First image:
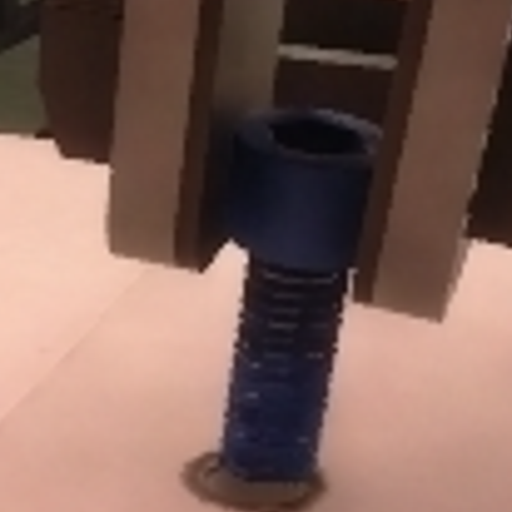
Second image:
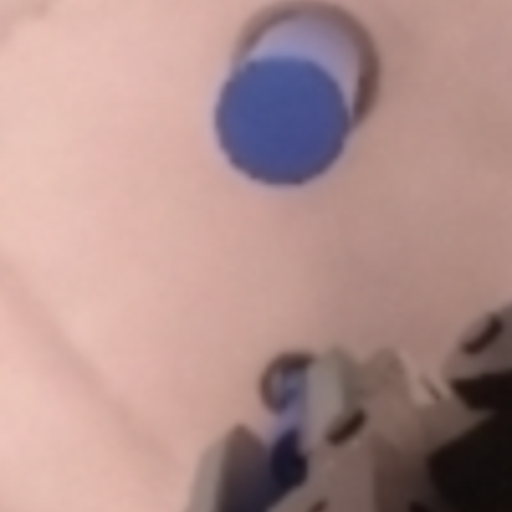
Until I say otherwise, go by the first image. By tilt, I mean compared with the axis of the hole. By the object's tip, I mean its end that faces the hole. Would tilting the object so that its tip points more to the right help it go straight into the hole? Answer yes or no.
yes
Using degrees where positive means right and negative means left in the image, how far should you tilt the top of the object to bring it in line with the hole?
-4°
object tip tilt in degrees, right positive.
-4
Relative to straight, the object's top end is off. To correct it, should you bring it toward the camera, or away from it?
away
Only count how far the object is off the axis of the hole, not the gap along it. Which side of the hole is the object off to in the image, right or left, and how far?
Right, 0.7 mm
